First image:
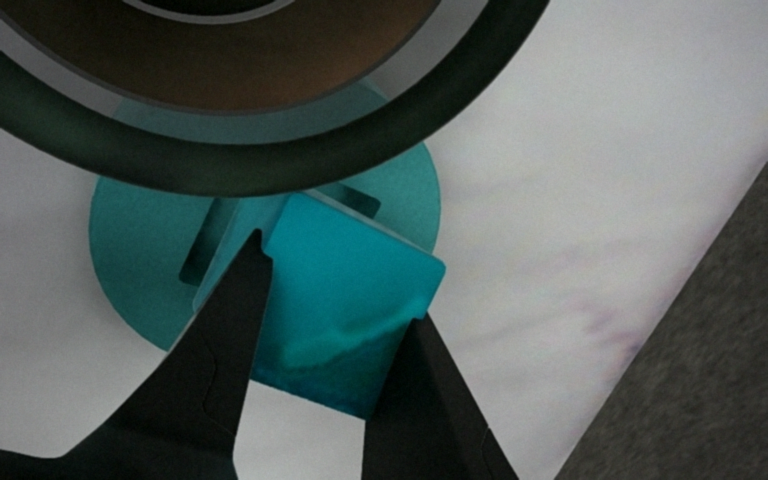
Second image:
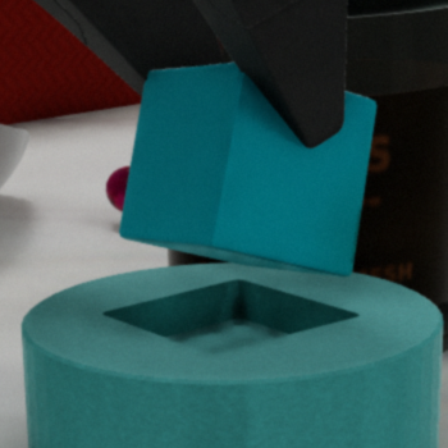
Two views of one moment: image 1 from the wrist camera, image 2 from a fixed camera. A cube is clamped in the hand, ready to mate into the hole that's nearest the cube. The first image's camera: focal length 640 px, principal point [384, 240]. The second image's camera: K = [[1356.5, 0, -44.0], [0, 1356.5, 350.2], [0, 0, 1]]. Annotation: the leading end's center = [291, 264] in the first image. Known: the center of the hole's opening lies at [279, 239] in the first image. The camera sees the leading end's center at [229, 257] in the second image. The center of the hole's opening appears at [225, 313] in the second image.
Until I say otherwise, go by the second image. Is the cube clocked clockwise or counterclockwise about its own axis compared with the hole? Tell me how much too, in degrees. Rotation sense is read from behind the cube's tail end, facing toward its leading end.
Clockwise, 4.1°

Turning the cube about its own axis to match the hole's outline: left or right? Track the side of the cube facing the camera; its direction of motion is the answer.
Right

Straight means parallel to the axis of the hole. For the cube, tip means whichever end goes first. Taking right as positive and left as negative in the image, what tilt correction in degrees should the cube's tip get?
11.8°

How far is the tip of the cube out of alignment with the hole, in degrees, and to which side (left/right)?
11.8 degrees, left

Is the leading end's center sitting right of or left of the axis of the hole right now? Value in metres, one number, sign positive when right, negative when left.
0.001

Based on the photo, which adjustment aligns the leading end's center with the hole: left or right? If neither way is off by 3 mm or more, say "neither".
neither

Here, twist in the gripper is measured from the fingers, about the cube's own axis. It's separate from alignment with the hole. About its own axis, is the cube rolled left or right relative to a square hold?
Left

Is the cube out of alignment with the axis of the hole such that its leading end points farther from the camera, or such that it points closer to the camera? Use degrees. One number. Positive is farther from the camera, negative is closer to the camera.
-17.2

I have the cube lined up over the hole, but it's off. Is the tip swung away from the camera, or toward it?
Toward the camera.

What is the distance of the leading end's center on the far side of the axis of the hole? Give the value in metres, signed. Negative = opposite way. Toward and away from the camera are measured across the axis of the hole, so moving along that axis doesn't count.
0.000

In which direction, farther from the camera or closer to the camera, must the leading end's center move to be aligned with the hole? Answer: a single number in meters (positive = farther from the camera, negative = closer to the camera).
0.000
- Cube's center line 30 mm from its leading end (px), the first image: [325, 293]
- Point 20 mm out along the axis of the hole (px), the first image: [292, 280]
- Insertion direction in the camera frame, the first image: [-0.30, -0.51, 0.81]
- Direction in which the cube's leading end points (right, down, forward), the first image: [-0.37, -0.17, 0.91]
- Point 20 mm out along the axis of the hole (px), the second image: [224, 228]
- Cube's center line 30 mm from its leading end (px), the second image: [255, 126]
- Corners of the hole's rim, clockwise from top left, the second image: [96, 311], [239, 278], [363, 315], [210, 354]
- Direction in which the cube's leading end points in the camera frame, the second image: [-0.19, 0.98, 0.05]
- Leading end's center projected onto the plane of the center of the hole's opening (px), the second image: [230, 313]
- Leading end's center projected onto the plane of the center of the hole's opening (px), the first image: [282, 238]
